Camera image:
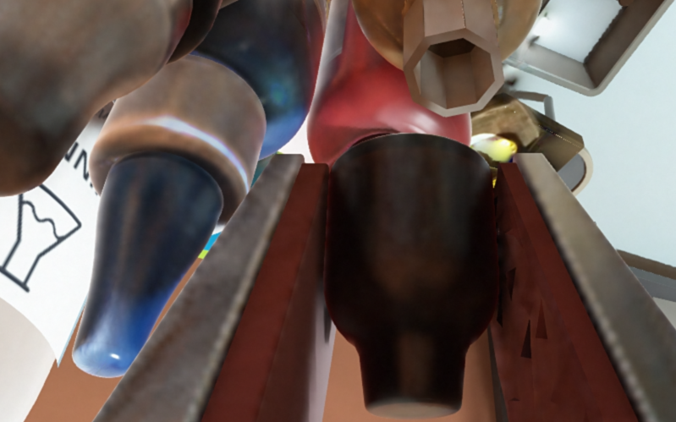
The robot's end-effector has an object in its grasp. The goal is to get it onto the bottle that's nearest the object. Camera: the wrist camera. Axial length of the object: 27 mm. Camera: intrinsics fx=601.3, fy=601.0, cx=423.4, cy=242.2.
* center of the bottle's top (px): (454, 75)
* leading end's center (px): (411, 180)
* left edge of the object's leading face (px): (330, 183)
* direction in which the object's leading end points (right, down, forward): [-0.01, -0.89, 0.45]
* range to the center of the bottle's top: 9.1 cm
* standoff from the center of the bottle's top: 22.8 mm
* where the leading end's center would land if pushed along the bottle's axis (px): (410, 72)
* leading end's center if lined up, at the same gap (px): (463, 183)
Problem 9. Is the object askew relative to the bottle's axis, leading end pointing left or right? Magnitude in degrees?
right, 1°
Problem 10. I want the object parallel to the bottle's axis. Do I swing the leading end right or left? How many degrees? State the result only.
left, 1°
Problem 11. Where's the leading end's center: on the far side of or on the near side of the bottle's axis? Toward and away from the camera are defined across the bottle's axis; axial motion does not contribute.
near side
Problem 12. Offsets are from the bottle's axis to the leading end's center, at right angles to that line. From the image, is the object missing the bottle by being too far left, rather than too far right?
Yes
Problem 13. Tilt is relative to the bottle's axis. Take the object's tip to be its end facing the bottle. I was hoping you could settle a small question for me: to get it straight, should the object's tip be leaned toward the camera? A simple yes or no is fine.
No
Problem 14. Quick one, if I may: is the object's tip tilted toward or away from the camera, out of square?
Toward
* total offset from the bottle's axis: 6.3 mm
